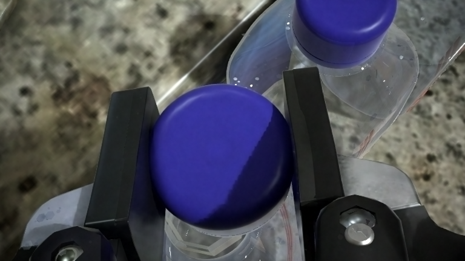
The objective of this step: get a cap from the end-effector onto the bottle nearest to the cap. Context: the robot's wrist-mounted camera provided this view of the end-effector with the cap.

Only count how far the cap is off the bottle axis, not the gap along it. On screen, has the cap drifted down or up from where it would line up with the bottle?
Up
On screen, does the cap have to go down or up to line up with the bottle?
Down
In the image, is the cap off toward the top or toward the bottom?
Top
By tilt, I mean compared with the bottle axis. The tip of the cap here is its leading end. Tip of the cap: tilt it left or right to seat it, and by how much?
Left by 2°
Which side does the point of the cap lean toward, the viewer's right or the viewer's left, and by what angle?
The viewer's right, 2°
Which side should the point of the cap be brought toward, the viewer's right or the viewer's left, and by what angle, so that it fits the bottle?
The viewer's left, 2°
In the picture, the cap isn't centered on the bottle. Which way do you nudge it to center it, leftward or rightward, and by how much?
Leftward, 7.2 mm
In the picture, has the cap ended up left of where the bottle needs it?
No
